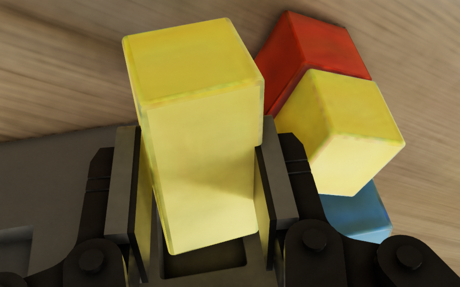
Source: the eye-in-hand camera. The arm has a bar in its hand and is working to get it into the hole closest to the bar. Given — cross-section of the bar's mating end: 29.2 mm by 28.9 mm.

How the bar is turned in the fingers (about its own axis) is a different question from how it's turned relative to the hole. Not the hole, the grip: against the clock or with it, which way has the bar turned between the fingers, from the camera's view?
against
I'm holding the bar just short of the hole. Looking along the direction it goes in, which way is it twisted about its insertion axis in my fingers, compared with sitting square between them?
Counterclockwise
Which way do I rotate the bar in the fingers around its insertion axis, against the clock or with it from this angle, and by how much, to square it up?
With the clock, 12°
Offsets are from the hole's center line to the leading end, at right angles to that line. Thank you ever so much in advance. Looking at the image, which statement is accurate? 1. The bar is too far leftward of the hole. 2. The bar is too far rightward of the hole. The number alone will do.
2
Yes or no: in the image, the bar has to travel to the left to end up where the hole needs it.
Yes
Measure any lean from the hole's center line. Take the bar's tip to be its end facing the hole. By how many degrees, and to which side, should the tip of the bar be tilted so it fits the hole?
5° to the right
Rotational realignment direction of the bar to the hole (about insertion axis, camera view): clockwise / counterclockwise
clockwise
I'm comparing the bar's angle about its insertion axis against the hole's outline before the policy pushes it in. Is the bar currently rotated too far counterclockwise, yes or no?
Yes.
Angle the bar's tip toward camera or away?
away
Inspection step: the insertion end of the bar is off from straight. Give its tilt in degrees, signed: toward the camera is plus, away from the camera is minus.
6°
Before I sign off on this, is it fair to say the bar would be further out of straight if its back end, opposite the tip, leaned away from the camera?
Yes
